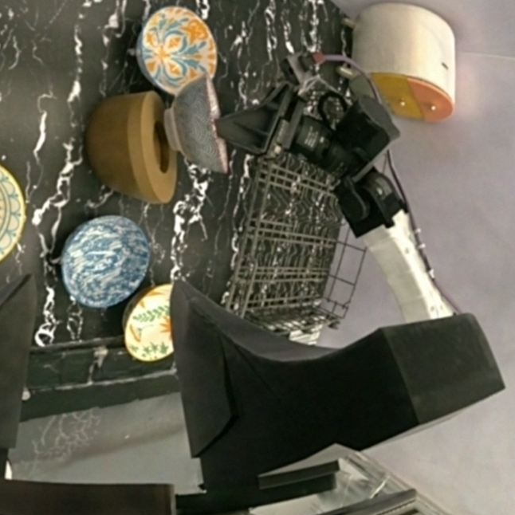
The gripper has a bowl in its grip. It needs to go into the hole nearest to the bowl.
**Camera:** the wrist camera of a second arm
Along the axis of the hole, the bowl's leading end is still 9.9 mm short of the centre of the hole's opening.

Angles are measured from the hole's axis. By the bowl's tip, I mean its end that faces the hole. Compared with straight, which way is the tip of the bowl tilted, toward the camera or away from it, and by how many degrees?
Toward the camera, 3.0°
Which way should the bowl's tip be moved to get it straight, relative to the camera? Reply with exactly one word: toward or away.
away
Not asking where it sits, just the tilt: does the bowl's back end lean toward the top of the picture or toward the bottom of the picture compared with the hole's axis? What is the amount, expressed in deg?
Up, 3.2 degrees
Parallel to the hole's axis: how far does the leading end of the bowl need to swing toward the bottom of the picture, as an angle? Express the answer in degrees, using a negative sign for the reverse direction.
-3.2
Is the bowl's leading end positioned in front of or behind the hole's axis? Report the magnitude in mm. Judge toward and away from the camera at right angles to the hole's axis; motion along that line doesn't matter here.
Can't tell exactly from this view: probably between 0 mm and 17 mm behind. A closer look or another angle would help.
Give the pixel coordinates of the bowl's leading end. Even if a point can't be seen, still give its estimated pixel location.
[169, 130]
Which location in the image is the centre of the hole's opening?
[161, 146]
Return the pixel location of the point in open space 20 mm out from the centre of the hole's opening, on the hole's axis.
[178, 144]
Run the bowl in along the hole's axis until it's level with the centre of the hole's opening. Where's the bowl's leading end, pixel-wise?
[161, 131]
